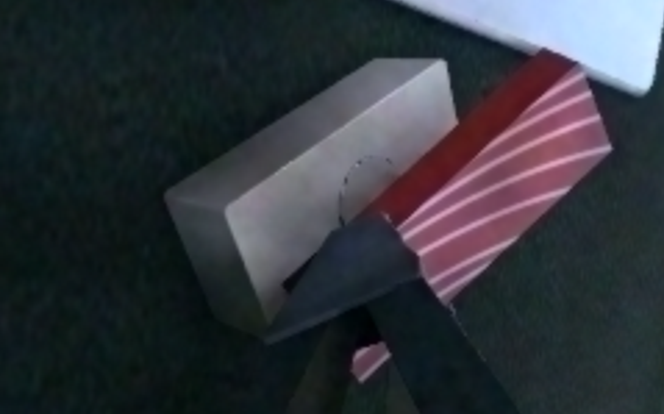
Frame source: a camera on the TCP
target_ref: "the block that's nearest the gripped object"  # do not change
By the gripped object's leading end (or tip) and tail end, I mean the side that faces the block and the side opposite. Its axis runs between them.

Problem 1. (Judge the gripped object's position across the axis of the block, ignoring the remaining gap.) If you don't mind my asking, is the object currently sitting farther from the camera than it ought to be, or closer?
farther
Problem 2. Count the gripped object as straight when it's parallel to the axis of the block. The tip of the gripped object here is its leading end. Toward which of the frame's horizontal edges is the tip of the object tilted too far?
Toward the top edge
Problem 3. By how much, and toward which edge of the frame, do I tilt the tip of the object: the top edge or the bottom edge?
14° toward the bottom edge
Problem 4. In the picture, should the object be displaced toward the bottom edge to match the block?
Yes
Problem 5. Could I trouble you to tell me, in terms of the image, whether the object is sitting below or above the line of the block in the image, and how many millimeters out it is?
Above, 1.8 mm
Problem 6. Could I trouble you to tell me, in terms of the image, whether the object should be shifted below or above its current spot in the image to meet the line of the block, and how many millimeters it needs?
Below, 1.8 mm
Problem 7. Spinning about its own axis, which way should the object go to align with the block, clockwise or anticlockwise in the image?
It should go clockwise.
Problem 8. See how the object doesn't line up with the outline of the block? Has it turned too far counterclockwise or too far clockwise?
counterclockwise
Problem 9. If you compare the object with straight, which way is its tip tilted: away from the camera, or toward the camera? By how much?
Away from the camera, 9 degrees
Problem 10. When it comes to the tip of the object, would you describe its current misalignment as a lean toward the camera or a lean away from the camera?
Away
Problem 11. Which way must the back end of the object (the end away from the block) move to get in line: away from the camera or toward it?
Away from the camera
